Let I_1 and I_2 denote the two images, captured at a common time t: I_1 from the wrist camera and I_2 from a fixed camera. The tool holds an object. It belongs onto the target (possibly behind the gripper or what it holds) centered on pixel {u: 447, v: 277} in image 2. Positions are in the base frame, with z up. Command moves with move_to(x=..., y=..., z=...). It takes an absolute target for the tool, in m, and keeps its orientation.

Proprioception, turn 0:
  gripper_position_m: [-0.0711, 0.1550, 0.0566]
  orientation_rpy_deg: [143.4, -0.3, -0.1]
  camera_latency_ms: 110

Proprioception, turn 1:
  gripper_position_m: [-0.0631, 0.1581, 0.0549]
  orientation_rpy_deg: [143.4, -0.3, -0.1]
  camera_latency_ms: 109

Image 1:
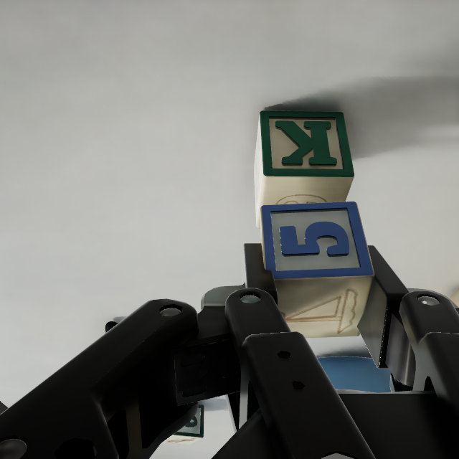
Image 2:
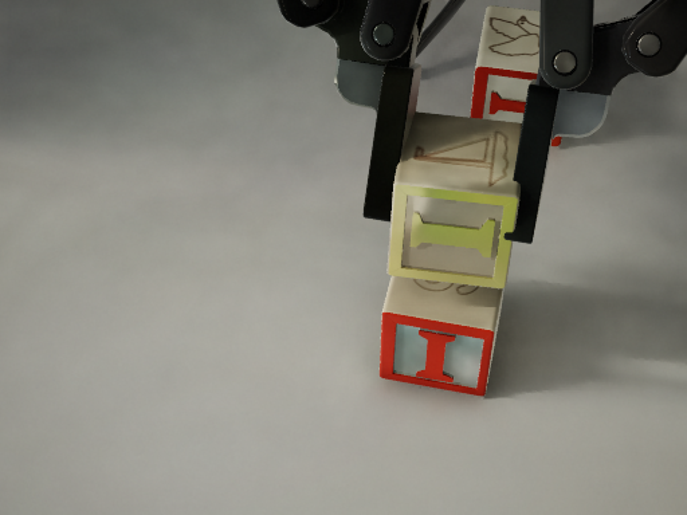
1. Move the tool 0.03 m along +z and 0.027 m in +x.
move_to(x=-0.0361, y=0.1581, z=0.0849)

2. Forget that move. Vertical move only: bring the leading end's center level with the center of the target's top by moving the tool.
move_to(x=-0.0631, y=0.1581, z=0.0421)

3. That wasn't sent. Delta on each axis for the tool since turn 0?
[0.0080, 0.0031, -0.0017]
